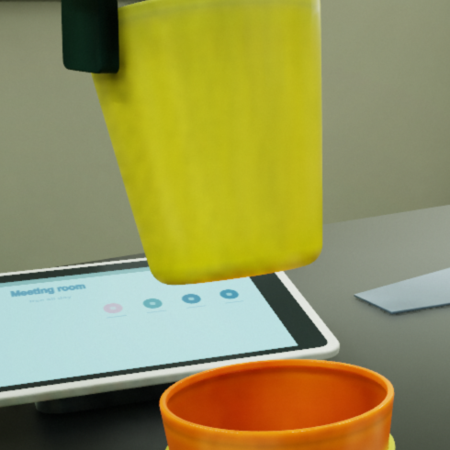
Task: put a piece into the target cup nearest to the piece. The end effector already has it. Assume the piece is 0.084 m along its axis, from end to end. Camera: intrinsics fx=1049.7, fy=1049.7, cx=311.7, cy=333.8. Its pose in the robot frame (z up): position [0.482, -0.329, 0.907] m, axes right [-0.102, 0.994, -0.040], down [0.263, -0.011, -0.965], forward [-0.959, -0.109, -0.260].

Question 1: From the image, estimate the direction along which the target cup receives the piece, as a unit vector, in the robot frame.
[0.00, 0.00, -1.00]
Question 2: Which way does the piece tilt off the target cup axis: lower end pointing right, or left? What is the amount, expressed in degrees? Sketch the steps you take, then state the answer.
Lower end at (239, 274)
50 mm back along its center line: (216, 122)
If it were straight, that would be at (230, 121)
The difference has a component of 14.1 px left
At about 3.11 px/mm, that's 14.1 / 3.11 = 4.5 mm
Its rear end leans asin(4.5 / 50) = 5° that way, so its lower end points right
So: 5 degrees right
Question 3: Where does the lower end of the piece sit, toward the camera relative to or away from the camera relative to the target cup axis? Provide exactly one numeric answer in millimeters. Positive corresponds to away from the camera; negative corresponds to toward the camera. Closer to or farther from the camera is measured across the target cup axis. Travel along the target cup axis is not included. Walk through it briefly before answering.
Lower end at (239, 274), target cup at (277, 392)
Gap along the axis ≈ 38.3 mm
Pushed straight in, it lands at (245, 384)
Its miss has a component of 9.0 px away from the camera
Scale that way ≈ 0.91 px/mm
Offset = 9.0 / 0.91 = 9.9 mm
So: 9.9
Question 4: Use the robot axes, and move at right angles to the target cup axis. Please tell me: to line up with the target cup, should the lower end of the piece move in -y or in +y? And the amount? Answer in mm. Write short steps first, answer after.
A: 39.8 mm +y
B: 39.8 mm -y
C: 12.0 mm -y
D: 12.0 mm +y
Move right ≈ 10.4 mm, along [-0.17, 0.99, 0.00]
Move away from the camera ≈ -9.8 mm, along [-0.99, -0.17, 0.00]
y: 10.4 × 0.99 + -9.8 × -0.17 = 12.0 mm
So: D
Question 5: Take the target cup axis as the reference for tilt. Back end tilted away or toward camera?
away
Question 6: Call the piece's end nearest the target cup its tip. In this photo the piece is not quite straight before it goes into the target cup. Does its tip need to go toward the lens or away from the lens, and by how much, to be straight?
Away from the lens, 9°
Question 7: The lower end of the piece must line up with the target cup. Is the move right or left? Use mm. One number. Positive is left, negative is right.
-10.4
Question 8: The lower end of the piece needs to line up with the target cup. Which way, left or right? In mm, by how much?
10.4 mm right
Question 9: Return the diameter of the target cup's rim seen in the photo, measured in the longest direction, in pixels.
220
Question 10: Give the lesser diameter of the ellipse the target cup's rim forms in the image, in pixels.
69
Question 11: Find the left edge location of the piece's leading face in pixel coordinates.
(161, 285)
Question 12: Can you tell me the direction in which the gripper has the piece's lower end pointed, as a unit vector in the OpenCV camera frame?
[0.14, 0.98, 0.12]
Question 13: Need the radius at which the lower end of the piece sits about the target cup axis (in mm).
14.3
